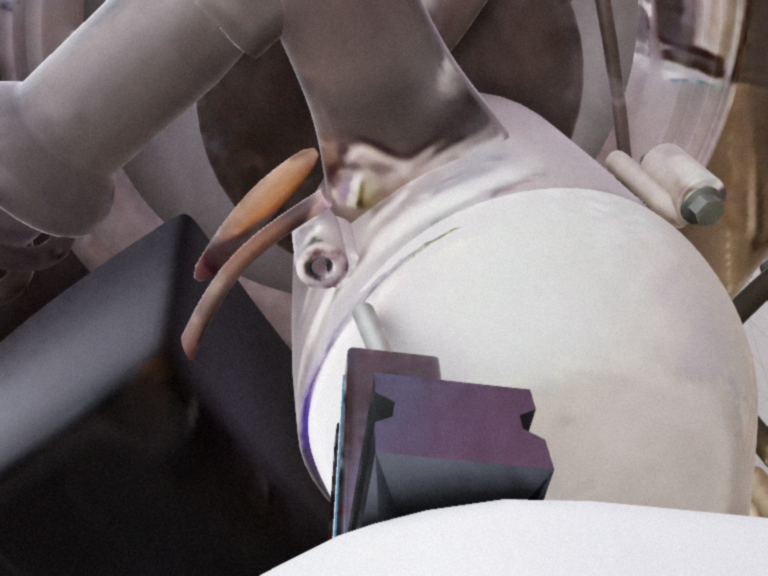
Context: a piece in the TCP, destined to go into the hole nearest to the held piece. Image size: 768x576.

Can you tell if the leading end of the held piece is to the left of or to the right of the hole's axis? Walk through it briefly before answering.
Leading end at (362, 310), hole at (322, 268)
Gap along the axis ≈ 22.0 mm
Pushed straight in, it lands at (352, 266)
Its miss has a component of 29.9 px to the right
Scale that way ≈ 3.53 px/mm
Offset = 29.9 / 3.53 = 8.5 mm
Final answer: Right
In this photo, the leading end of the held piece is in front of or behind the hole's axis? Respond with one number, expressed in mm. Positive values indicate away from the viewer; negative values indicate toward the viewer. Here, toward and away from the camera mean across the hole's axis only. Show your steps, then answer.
Leading end at (362, 310), hole at (322, 268)
Gap along the axis ≈ 22.0 mm
Pushed straight in, it lands at (352, 266)
Its miss has a component of 3.8 px away from the viewer
Scale that way ≈ 2.99 px/mm
Offset = 3.8 / 2.99 = 1.3 mm
Final answer: 1.3
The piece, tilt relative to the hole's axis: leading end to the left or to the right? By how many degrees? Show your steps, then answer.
Leading end at (362, 310)
10 mm back along its center line: (372, 332)
If it were straight, that would be at (367, 333)
The difference has a component of 4.8 px to the right
At about 4.03 px/mm, that's 4.8 / 4.03 = 1.2 mm
Its back end leans asin(1.2 / 10) = 7° that way, so its leading end points to the left
Final answer: Left, 7°
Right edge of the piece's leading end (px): (373, 307)
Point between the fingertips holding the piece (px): (385, 401)
